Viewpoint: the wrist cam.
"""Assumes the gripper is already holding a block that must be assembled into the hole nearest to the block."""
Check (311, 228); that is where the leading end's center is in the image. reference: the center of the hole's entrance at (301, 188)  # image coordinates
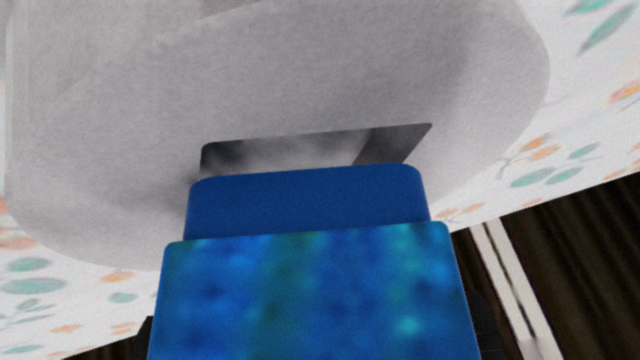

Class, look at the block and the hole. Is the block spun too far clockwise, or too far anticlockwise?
anticlockwise
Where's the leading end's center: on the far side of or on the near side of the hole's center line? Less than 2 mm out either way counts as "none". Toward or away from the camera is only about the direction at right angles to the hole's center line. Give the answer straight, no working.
none
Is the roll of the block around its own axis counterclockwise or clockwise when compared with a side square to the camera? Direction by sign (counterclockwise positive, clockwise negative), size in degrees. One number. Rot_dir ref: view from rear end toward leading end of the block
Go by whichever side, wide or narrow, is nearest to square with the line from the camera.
3
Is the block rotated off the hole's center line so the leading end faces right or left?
Right
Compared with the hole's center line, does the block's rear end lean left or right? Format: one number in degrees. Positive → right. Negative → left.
-11
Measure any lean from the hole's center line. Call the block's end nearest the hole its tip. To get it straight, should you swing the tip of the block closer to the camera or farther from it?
closer
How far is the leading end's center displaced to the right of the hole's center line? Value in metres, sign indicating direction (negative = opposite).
-0.0005
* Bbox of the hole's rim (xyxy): [192, 122, 437, 241]
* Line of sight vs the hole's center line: 67°
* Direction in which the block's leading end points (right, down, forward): [-0.06, -0.81, 0.58]
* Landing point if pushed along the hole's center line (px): (300, 190)
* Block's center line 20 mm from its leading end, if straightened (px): (329, 296)
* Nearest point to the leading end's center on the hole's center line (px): (312, 227)
